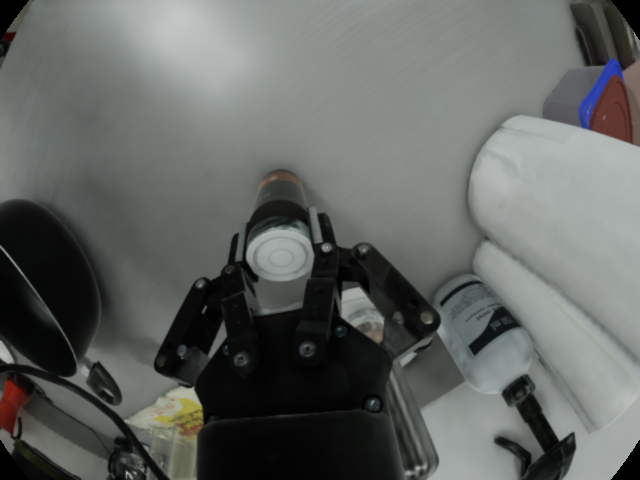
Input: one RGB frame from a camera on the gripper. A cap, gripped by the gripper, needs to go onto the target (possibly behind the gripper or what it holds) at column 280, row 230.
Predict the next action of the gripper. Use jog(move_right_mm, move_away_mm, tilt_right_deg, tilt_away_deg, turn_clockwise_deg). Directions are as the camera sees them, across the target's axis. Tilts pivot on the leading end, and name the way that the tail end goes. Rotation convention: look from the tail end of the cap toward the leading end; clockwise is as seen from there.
jog(-0.2, -4.8, -2, -13, 0)
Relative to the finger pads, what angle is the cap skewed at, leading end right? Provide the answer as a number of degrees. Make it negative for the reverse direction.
-1
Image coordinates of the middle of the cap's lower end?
(280, 243)
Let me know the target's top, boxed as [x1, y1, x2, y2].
[248, 200, 312, 257]
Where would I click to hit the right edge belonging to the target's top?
(312, 230)
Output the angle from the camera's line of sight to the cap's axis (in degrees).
42°
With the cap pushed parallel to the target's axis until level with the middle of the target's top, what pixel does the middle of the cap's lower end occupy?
(280, 237)
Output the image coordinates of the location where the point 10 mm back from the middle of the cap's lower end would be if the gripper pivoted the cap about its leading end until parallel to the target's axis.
(280, 251)
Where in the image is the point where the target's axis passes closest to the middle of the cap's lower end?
(280, 236)
